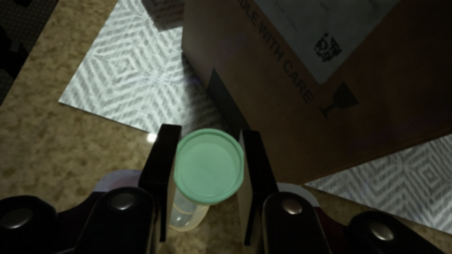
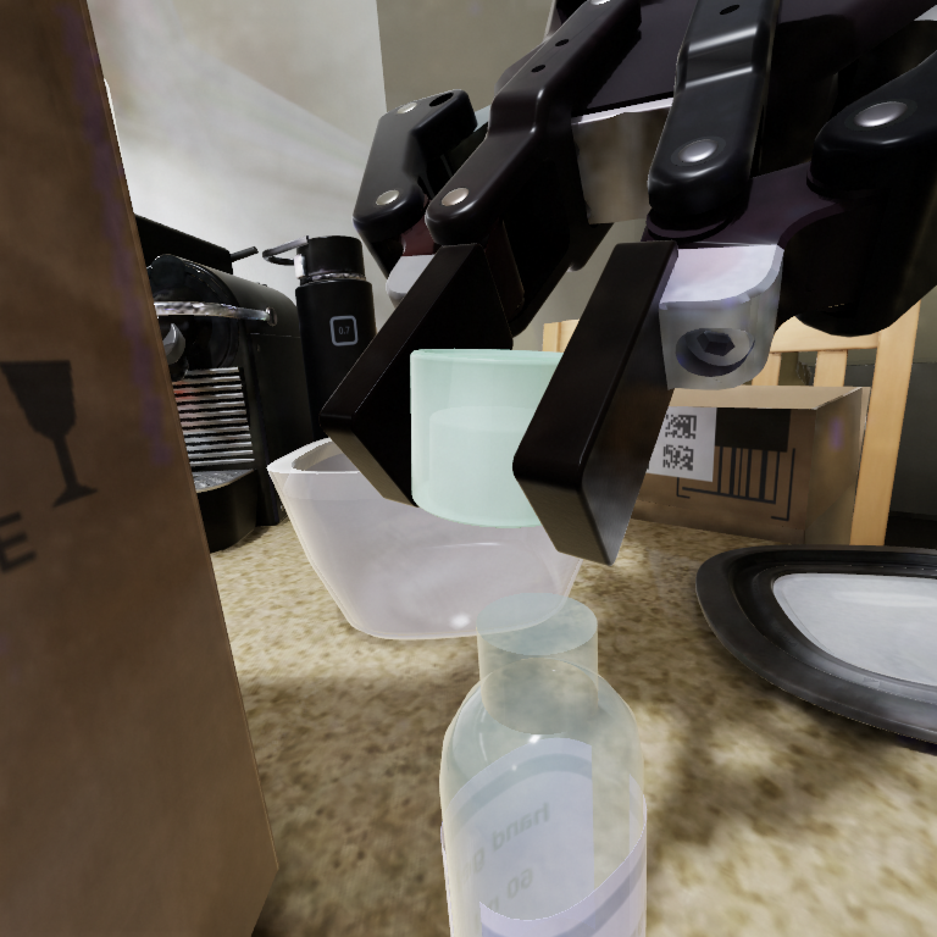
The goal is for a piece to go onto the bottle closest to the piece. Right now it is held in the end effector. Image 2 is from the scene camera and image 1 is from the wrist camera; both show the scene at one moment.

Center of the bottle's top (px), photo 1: (191, 191)
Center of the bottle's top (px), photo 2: (535, 620)

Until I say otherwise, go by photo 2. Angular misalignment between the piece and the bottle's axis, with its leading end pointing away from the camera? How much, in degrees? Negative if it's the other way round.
2

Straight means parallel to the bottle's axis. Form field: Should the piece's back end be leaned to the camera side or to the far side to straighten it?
The back end should be leaned 2° to the far side.
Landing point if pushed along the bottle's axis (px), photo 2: (504, 630)
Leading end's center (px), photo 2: (496, 497)
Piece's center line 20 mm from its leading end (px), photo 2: (503, 356)
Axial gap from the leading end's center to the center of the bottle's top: 21 mm
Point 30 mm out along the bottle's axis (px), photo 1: (201, 182)

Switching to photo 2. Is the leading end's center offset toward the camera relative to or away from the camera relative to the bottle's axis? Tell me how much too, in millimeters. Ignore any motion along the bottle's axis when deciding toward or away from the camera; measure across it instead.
Toward, 3 mm

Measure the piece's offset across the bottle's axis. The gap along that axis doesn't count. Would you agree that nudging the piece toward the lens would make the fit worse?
Yes
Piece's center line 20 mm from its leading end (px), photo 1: (209, 163)
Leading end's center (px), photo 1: (206, 174)
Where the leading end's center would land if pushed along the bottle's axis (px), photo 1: (198, 181)

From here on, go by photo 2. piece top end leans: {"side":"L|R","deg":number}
{"side":"R","deg":6}

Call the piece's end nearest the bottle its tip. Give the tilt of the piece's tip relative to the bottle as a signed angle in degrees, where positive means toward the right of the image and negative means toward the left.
-6°
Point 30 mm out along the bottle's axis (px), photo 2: (527, 433)
